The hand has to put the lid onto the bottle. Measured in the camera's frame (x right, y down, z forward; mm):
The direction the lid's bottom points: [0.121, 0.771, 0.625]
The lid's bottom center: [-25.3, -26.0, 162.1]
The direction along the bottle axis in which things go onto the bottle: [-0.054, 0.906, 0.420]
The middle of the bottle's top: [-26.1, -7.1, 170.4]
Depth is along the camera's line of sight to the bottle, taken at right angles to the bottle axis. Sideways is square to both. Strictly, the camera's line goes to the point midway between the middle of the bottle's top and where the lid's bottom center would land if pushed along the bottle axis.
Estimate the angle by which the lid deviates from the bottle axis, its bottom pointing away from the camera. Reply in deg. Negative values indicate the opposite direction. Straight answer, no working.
13
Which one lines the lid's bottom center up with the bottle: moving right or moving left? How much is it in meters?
Right, 0.0003 m
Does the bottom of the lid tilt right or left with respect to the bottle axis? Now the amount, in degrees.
Right, 12°
